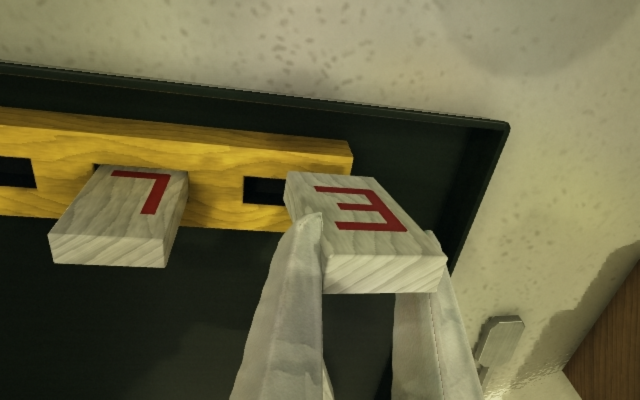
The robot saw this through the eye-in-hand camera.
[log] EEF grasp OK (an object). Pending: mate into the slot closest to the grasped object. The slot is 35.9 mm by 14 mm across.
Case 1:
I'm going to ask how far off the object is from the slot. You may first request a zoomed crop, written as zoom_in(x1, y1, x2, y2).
zoom_in(190, 50, 510, 370)
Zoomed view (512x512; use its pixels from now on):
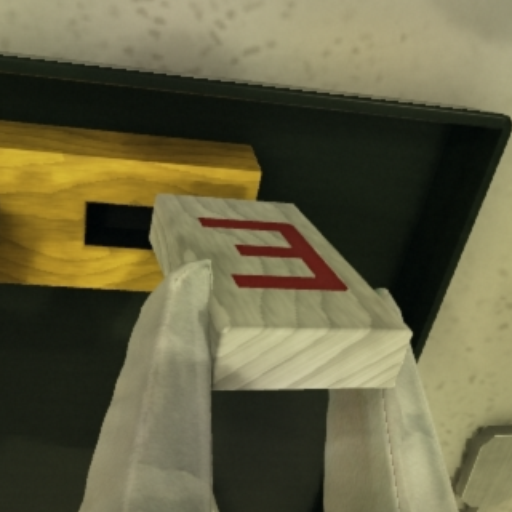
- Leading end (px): (222,221)
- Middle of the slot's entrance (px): (153,231)
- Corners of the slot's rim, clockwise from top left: (85,201), (224,213), (215,258), (82,248)
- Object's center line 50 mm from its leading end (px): (301,341)
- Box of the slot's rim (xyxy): [82, 201, 224, 258]
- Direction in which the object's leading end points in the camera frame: [-0.25, -0.43, 0.87]
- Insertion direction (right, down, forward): [-0.10, -0.52, 0.85]
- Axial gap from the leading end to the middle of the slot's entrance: 18.8 mm
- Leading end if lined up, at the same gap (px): (155,270)
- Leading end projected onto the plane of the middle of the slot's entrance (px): (213,184)
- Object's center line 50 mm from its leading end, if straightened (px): (257,366)

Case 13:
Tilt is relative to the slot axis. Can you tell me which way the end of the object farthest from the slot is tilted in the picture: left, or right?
Right

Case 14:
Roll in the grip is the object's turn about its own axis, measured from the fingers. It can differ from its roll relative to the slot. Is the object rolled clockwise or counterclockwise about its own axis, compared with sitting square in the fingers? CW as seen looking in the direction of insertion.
Counterclockwise

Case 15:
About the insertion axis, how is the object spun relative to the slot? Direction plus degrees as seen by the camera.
CW 2.8°

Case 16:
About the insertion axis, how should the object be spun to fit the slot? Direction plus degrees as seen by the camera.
CCW 2.8°

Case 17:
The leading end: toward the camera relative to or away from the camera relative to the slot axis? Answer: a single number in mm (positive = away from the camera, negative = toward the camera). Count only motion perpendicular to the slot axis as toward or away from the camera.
-11.1

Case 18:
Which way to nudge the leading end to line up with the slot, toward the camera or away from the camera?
Away

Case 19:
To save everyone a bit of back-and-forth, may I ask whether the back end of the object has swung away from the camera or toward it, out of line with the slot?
Toward

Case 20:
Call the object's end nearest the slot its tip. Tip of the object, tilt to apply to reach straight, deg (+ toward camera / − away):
4.1°
